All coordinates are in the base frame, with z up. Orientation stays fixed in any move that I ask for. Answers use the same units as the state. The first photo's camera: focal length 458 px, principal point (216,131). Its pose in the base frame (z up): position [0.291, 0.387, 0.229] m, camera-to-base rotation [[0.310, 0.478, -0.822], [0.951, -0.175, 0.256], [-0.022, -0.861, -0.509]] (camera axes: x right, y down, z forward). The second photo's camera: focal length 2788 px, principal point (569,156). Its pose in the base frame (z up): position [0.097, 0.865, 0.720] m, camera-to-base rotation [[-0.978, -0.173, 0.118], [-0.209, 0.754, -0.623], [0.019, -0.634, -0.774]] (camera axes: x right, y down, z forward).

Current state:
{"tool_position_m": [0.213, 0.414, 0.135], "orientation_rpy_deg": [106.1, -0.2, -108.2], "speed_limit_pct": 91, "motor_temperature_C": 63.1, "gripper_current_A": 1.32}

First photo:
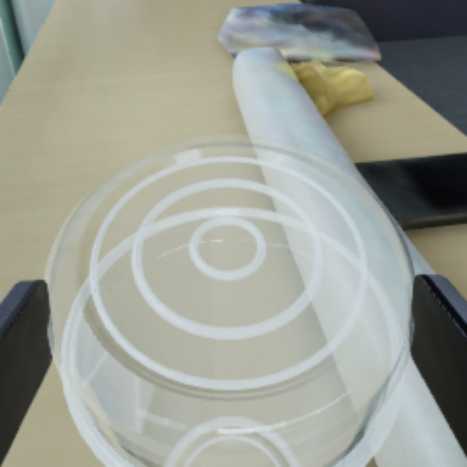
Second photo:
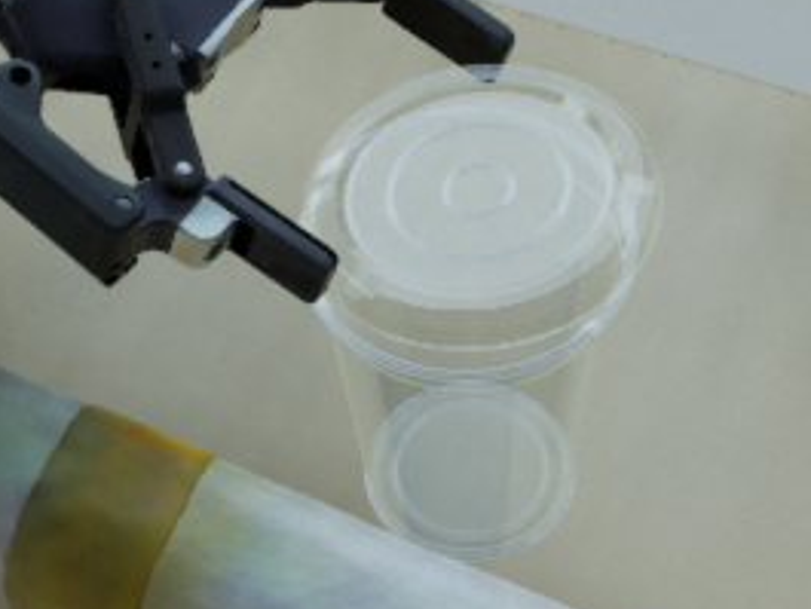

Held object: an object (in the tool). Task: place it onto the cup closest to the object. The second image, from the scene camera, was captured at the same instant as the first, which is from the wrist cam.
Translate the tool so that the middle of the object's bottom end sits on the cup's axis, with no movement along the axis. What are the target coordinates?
[0.217, 0.413, 0.135]

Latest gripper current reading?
1.32 A
